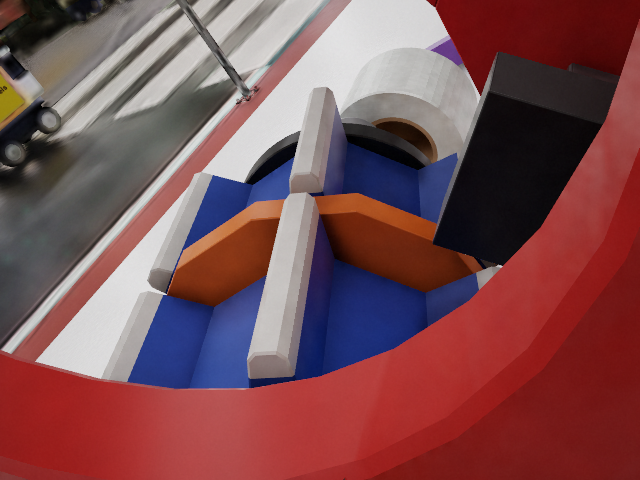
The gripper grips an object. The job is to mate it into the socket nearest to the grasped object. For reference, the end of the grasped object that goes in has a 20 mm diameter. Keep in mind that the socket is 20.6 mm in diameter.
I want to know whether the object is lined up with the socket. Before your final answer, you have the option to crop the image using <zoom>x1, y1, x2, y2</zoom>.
<zoom>230, 60, 510, 340</zoom>
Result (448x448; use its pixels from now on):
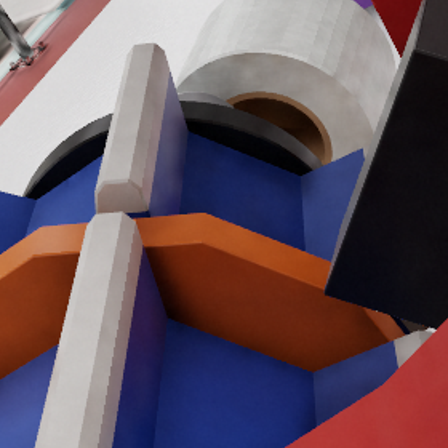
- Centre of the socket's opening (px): [266, 148]
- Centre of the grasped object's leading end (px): [195, 136]
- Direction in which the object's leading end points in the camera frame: [0.08, -0.55, 0.83]
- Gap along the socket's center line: 4 mm
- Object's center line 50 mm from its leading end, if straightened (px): [111, 331]
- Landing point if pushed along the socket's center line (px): [200, 123]
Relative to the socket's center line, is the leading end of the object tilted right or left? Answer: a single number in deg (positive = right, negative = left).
-8
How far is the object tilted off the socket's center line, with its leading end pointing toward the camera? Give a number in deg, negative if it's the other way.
-12
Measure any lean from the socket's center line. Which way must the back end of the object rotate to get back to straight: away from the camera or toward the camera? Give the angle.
Away from the camera, 12°
